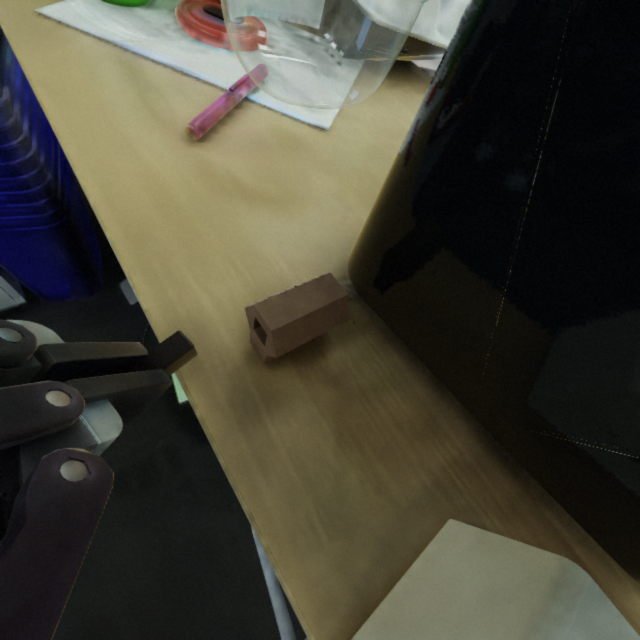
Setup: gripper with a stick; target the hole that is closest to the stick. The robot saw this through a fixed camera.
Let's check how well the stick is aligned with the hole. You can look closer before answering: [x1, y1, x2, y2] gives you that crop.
[160, 240, 330, 410]
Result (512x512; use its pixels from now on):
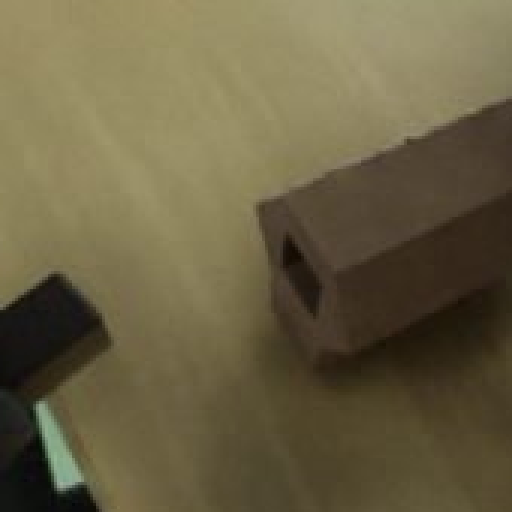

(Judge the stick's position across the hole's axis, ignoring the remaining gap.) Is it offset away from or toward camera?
Toward

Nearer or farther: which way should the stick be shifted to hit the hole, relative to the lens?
Farther

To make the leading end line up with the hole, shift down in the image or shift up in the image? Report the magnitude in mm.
Down, 9 mm

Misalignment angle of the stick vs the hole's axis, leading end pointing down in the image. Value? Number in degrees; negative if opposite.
-14

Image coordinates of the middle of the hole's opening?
[301, 276]

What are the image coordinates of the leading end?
[89, 306]

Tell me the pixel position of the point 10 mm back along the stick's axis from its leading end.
[23, 354]

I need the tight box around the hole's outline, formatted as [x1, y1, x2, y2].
[281, 229, 322, 321]

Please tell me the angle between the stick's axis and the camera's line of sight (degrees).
85°

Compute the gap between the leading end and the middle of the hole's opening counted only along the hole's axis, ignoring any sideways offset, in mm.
30 mm

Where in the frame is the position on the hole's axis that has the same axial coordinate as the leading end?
[114, 364]

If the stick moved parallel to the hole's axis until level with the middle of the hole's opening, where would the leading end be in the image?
[284, 222]

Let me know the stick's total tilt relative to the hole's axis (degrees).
14°

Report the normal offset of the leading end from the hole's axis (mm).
10 mm
